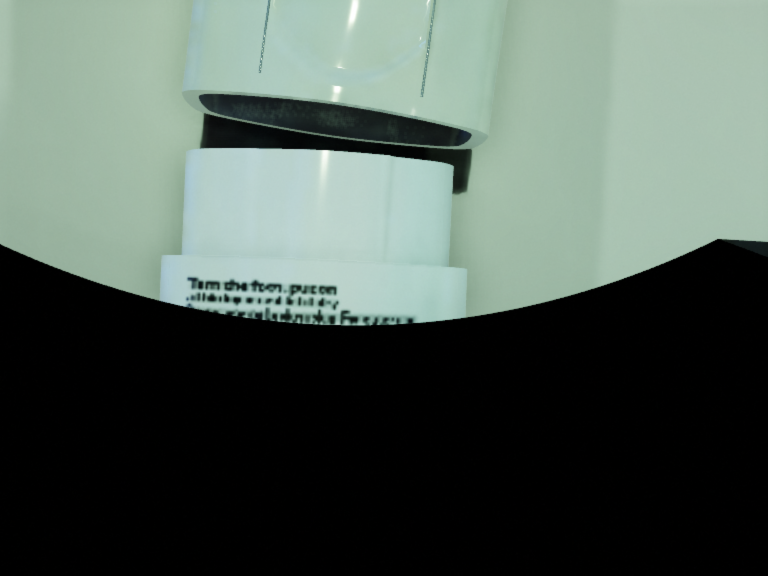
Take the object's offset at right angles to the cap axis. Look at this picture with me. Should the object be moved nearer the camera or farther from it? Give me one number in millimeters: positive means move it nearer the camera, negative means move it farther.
+1.8 mm
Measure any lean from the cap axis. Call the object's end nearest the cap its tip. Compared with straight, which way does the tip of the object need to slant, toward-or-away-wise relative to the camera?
Toward the camera
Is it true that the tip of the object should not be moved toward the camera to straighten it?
No
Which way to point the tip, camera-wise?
Toward the camera.
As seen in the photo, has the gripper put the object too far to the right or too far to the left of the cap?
It has put it too far to the left.
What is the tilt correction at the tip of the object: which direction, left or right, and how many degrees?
Right, 5°
